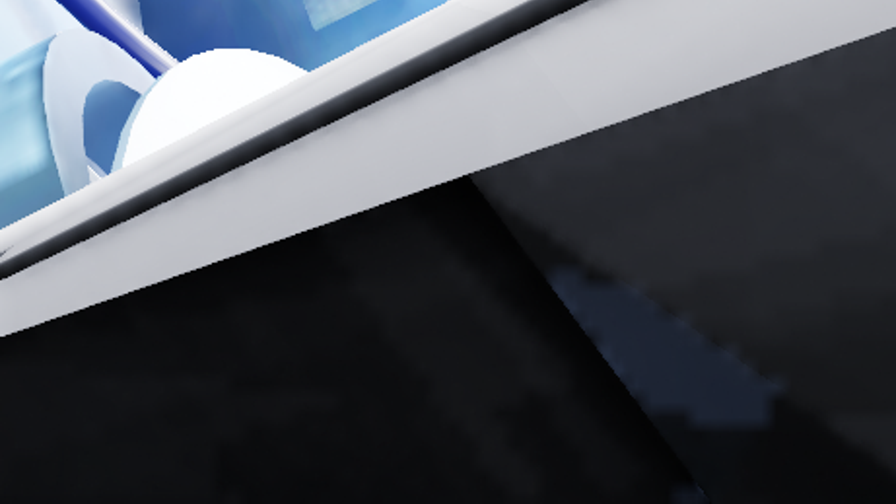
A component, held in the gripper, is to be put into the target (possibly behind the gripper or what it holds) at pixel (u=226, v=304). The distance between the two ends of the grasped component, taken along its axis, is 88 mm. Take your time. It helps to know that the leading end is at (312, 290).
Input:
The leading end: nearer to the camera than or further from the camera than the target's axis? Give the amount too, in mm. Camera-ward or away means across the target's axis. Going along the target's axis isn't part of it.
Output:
nearer, 21 mm
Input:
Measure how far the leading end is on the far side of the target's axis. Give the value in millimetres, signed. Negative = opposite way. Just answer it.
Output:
-21
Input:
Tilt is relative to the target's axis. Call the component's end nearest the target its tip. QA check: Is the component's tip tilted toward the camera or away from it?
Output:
The tip is tilted 24° away from the camera.
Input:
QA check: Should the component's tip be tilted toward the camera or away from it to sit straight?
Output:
The tip should be tilted 24° toward the camera.
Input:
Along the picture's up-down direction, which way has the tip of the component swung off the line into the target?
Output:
Upward
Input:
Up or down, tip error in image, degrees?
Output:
Up 3°
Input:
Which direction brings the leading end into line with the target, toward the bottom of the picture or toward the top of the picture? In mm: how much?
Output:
up, 3 mm
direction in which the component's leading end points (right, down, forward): [-0.83, 0.34, 0.44]
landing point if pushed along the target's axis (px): (190, 349)
